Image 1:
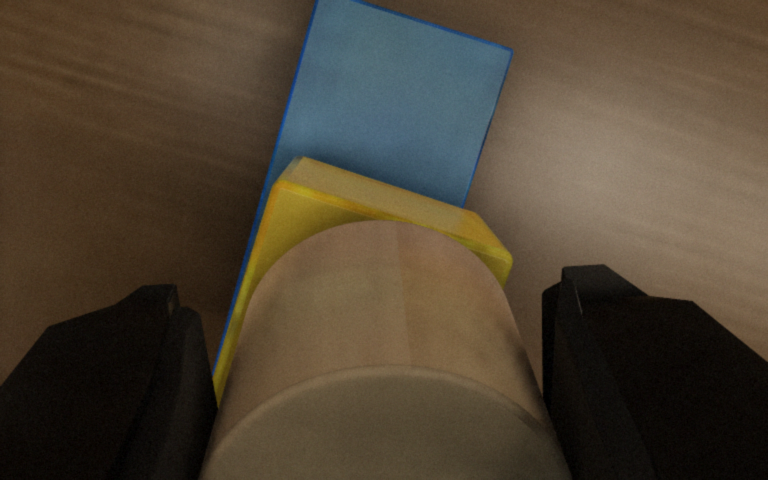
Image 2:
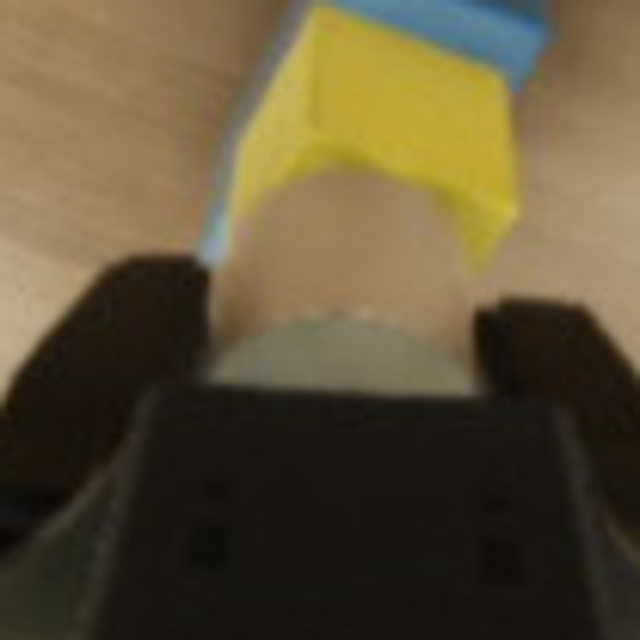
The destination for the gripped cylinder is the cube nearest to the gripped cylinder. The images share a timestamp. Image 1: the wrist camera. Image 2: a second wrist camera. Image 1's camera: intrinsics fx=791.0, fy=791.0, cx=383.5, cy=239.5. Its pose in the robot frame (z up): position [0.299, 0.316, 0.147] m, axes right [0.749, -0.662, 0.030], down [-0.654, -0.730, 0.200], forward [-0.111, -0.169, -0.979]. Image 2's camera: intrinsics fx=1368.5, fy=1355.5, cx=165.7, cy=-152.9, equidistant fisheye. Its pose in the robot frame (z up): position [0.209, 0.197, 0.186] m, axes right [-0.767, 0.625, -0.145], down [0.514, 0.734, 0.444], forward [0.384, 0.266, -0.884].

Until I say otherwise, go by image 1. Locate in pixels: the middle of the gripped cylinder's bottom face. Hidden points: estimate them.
[378, 343]
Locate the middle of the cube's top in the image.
[357, 334]
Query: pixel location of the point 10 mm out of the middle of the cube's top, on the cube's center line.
[357, 365]
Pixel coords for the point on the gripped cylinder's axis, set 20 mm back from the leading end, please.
[383, 456]
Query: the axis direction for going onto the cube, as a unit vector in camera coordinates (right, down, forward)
[-0.03, -0.20, 0.98]
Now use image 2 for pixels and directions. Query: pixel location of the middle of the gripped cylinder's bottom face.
[343, 270]
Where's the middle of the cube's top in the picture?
[363, 250]
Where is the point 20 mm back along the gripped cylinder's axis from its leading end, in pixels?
[339, 367]
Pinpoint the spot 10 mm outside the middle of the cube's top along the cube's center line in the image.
[361, 306]
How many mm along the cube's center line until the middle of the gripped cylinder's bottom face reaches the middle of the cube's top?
3.8 mm
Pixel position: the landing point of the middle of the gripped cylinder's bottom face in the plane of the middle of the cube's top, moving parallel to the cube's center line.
[345, 249]
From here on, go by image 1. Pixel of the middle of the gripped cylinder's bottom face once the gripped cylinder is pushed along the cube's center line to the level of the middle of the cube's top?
[378, 332]
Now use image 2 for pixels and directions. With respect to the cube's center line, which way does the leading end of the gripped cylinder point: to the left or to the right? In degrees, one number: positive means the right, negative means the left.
-1
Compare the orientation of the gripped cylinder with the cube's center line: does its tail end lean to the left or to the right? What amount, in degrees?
right, 1 degree
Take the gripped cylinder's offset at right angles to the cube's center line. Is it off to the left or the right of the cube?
left
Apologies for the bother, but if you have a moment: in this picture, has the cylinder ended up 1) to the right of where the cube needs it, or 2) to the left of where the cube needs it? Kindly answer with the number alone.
2
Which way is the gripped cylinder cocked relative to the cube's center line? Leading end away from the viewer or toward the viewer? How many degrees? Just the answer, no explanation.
away, 10 degrees
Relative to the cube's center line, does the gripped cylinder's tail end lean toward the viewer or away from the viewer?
toward
